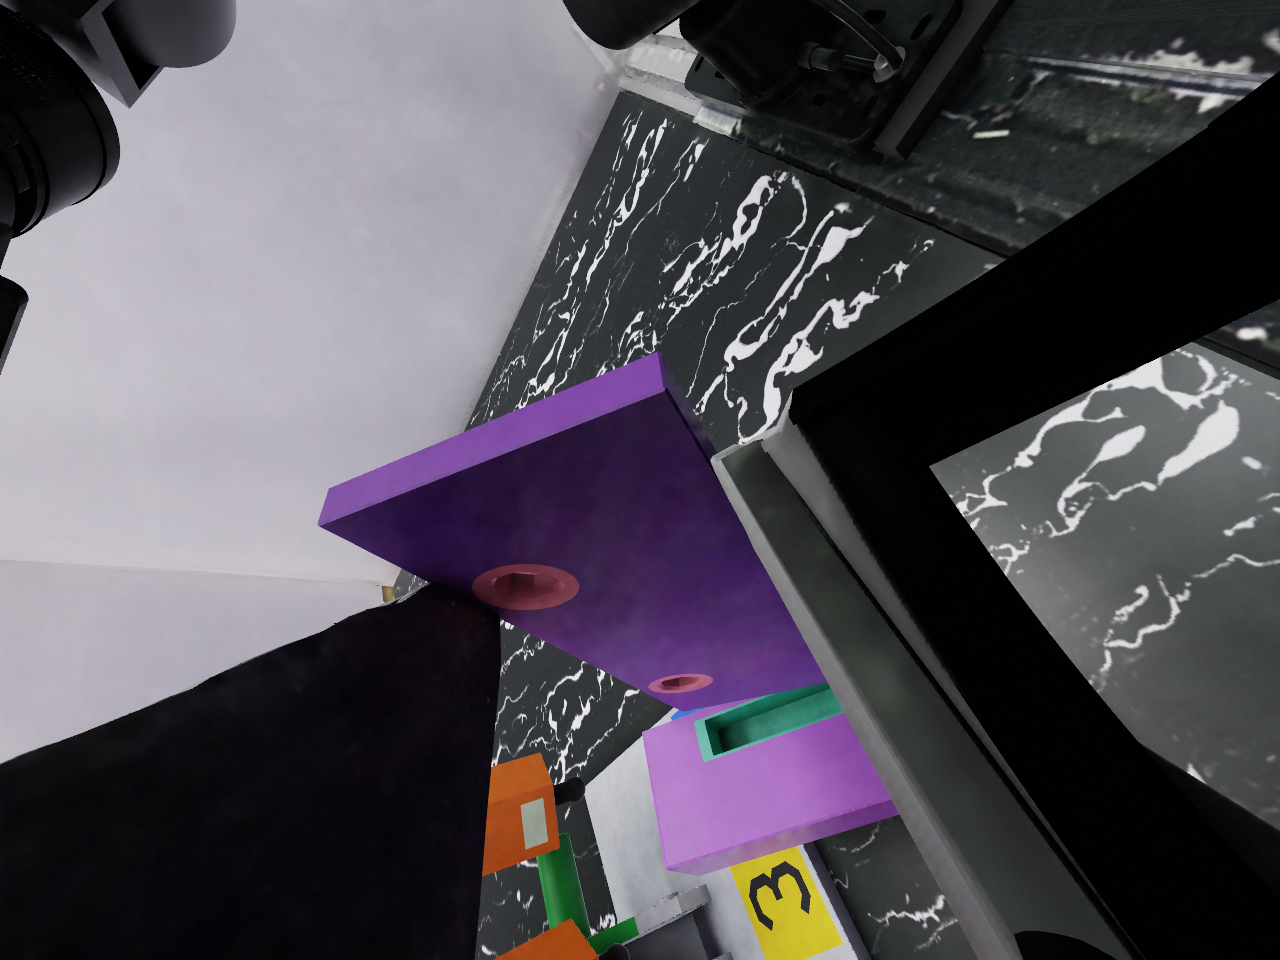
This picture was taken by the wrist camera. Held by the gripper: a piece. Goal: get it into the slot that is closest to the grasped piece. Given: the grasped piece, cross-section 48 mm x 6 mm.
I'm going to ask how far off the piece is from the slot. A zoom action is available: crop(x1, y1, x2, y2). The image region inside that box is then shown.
crop(380, 280, 950, 850)
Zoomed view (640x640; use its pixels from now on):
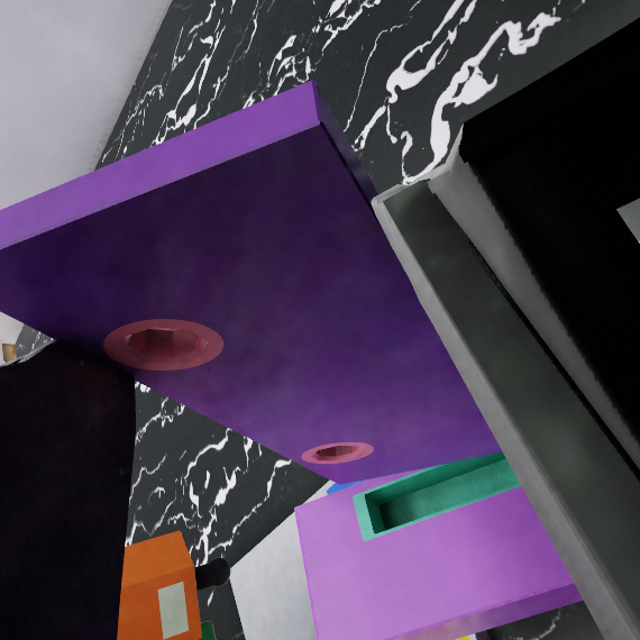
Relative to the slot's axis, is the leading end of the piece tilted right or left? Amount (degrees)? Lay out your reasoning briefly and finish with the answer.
Leading end at x=421, y=456
50 mm back along its center line: x=359, y=404
If it were straight, that would be at x=351, y=383
The difference has a component of 6.0 px right
At about 4.59 px/mm, that's 6.0 / 4.59 = 1.3 mm
Its back end leans asin(1.3 / 50) = 1° that way, so its leading end points left
Final answer: Left, 1°
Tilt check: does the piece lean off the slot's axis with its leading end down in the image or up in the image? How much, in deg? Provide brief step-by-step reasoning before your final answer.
Leading end at x=421, y=456
50 mm back along its center line: x=359, y=404
If it were straight, that would be at x=351, y=383
The difference has a component of 21.9 px down in the image
At about 4.58 px/mm, that's 21.9 / 4.58 = 4.8 mm
Its back end leans asin(4.8 / 50) = 6° that way, so its leading end points up in the image
Final answer: Up, 6°
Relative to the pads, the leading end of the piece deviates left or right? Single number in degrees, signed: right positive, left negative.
+1
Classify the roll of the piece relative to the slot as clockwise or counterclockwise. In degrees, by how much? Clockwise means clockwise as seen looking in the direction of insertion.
Clockwise, 8°
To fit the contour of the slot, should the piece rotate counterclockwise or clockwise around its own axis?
Counterclockwise
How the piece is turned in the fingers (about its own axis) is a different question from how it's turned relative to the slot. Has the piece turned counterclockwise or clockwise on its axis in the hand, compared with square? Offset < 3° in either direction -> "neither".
Clockwise
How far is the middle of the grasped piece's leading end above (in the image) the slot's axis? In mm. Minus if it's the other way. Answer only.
-0.1
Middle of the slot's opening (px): x=450, y=484
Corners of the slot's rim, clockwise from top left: x=363, y=494, x=528, y=433, x=547, y=473, x=374, y=534
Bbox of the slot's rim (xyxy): [363, 433, 547, 534]
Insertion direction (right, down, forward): [0.44, 0.58, 0.69]
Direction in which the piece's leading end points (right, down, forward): [0.42, 0.51, 0.75]
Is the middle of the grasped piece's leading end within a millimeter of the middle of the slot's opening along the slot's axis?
No
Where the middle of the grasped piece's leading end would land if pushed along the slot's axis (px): x=447, y=485
